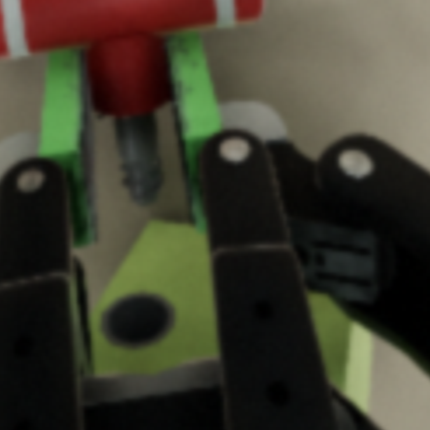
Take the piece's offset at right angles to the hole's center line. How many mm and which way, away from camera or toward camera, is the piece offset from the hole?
6.1 mm away from the camera.
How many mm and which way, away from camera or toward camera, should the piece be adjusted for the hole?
6.1 mm toward the camera.
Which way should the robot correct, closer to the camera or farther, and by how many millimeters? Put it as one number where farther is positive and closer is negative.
-6.1 mm
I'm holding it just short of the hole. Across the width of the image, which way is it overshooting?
To the right.
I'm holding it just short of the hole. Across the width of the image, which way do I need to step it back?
To the left.
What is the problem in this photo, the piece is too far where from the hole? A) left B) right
B
